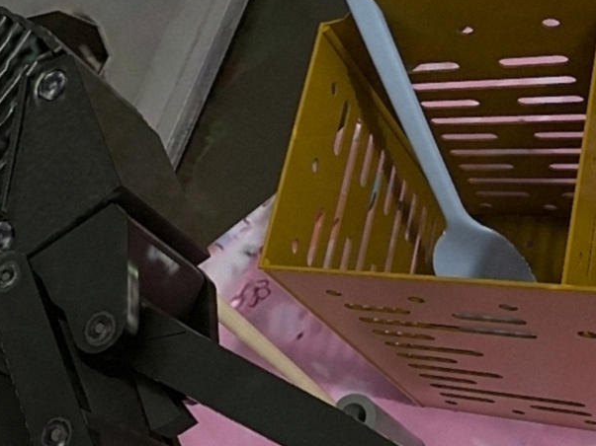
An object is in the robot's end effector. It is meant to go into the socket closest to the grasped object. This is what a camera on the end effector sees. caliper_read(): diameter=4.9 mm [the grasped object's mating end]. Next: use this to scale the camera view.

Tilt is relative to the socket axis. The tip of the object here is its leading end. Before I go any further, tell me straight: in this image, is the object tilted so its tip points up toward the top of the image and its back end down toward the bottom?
No
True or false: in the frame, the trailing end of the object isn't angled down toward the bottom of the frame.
True
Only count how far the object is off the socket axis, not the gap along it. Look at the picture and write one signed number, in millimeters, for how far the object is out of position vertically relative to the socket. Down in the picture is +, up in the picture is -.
-4 mm
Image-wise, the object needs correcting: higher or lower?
Lower
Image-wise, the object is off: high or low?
High
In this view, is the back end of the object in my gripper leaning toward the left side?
Yes
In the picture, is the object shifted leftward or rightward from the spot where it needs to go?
It's shifted leftward.
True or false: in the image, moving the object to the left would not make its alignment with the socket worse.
False
